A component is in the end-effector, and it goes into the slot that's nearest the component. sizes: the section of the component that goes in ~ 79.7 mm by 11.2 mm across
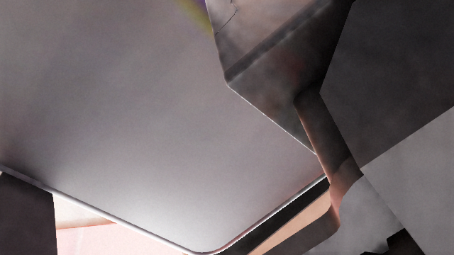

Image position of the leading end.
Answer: [283, 196]

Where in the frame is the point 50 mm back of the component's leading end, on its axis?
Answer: [188, 135]

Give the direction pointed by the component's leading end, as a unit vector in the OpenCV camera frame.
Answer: [0.65, 0.45, 0.61]

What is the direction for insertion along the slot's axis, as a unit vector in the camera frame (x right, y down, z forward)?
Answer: [0.65, 0.39, 0.65]

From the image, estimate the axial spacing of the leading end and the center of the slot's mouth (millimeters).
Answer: 5 mm

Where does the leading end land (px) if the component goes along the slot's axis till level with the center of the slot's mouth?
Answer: [290, 200]

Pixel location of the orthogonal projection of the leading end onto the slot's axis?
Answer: [283, 196]

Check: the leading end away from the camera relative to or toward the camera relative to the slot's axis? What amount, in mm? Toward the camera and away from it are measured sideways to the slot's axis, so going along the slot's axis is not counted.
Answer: 0 mm

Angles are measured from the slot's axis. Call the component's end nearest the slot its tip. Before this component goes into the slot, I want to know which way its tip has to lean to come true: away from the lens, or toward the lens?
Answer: Away from the lens

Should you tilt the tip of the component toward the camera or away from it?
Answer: away

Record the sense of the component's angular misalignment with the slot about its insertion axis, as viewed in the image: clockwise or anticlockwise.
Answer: clockwise

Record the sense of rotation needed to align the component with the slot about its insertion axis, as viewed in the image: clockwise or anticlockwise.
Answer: anticlockwise

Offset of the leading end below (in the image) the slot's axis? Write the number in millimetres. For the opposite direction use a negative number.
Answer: 0
